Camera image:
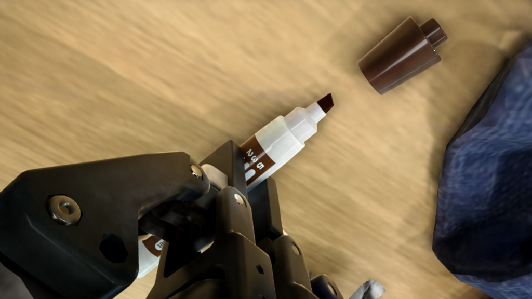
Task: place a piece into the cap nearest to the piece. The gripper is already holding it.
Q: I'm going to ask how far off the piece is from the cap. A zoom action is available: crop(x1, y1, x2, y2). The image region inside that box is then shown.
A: crop(270, 20, 410, 160)
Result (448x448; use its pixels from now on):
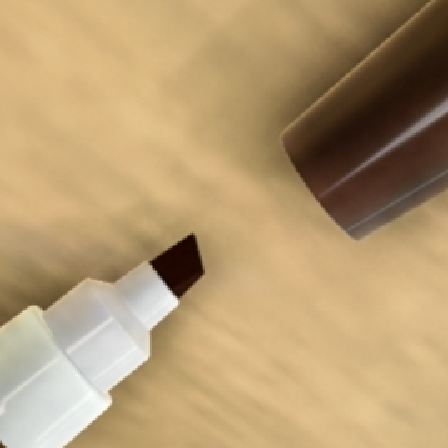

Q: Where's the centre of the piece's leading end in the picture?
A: (202, 244)

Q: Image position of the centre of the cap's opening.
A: (319, 187)

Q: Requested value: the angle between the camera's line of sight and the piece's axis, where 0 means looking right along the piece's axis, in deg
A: 89°

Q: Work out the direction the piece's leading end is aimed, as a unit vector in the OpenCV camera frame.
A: [0.77, -0.61, -0.19]

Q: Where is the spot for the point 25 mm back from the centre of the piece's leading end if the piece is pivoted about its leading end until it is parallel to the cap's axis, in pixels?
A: (47, 358)

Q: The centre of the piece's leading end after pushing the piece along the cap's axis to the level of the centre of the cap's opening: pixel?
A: (308, 167)

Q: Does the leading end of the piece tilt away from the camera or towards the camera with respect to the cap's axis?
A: away

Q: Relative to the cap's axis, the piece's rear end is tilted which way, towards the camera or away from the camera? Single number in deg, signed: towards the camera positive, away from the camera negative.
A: 14

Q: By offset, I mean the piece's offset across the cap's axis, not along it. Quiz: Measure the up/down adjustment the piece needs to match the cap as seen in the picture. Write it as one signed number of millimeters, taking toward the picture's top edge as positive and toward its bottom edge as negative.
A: -2.6 mm

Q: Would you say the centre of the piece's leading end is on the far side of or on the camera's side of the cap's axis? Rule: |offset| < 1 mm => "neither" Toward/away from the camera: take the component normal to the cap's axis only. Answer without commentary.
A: far side

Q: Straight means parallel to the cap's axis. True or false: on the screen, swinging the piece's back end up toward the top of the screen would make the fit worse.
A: False

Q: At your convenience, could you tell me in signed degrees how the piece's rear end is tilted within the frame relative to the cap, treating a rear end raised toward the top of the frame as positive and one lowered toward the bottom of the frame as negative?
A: -3°
